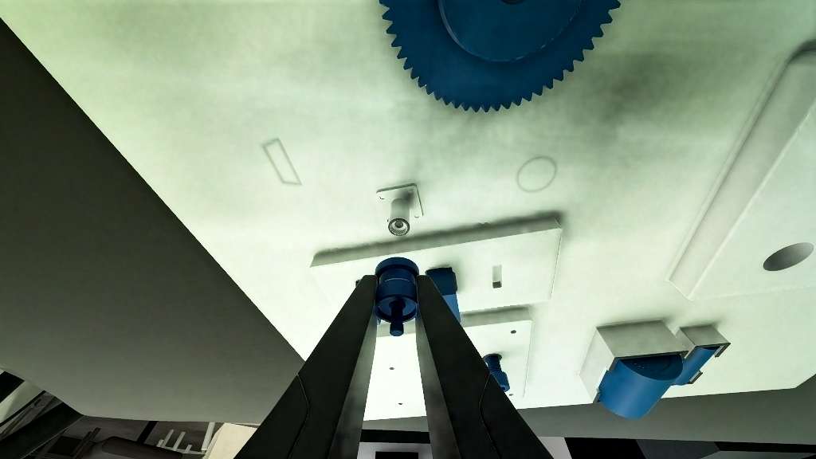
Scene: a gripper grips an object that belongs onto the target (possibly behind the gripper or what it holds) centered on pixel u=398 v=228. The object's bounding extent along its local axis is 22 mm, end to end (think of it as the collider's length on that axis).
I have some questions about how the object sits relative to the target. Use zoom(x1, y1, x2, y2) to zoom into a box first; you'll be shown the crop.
zoom(310, 150, 510, 350)
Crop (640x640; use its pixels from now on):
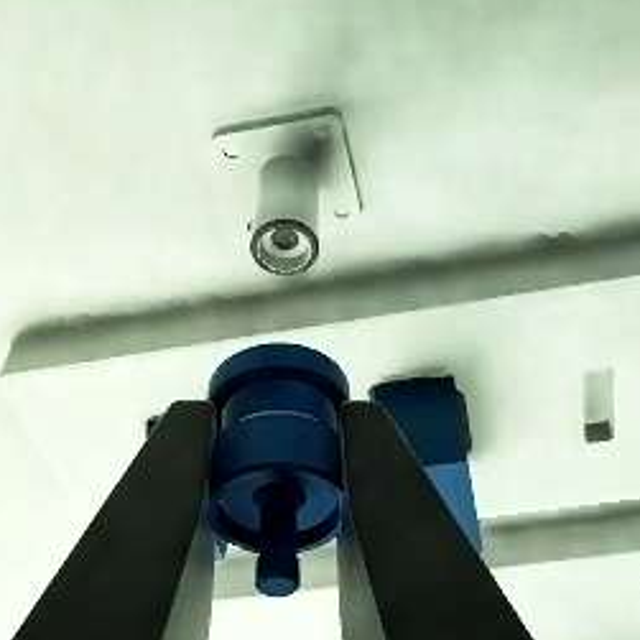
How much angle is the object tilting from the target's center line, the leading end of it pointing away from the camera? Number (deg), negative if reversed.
-0.3
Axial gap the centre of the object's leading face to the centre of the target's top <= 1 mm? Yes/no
no
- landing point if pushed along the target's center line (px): (284, 272)
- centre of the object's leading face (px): (279, 390)
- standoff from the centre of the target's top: 20.0 mm
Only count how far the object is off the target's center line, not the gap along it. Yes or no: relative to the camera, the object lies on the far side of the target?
Yes
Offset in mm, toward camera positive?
-3.4 mm
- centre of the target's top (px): (284, 250)
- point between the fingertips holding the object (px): (265, 436)
